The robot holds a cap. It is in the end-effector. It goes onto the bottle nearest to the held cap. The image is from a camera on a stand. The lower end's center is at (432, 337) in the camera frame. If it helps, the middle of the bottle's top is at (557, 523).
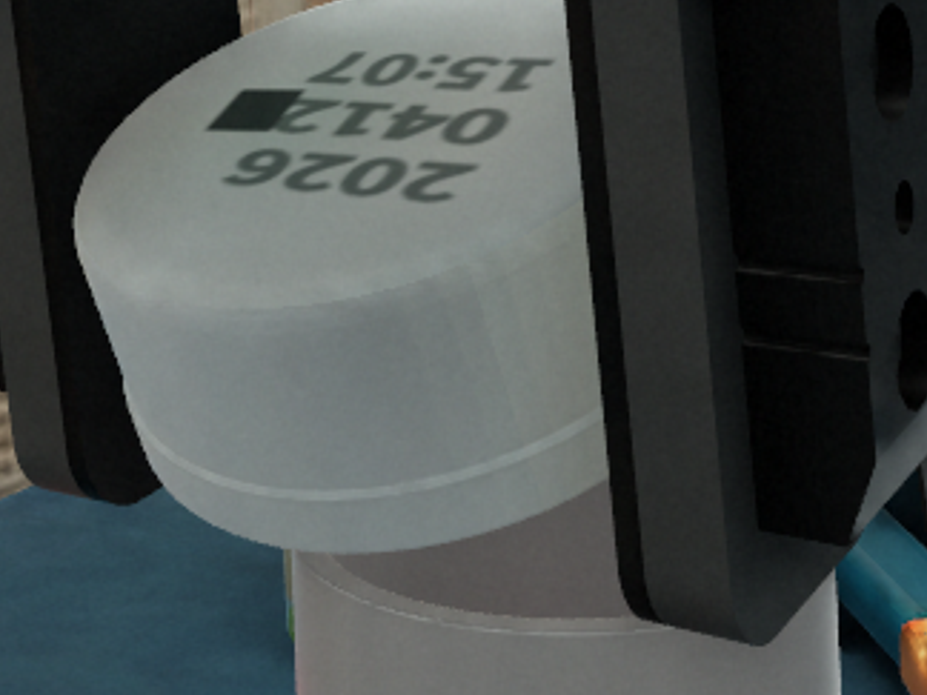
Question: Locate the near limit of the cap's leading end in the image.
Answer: (461, 543)

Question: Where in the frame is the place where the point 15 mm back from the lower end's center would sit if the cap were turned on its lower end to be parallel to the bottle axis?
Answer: (422, 109)

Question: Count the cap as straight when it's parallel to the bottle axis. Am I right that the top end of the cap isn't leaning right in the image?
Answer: Yes

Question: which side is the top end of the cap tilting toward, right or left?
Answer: left

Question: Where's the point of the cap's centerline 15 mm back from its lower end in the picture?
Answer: (371, 143)

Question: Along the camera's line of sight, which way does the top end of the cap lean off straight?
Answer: Toward the camera

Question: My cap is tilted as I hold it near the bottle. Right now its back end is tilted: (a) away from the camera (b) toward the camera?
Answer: b

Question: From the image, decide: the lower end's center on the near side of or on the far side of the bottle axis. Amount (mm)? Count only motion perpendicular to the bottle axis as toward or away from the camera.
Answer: Far side, 3.9 mm

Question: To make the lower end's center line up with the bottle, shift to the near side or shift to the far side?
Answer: Near side

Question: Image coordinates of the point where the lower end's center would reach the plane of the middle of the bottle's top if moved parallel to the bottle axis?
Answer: (440, 503)
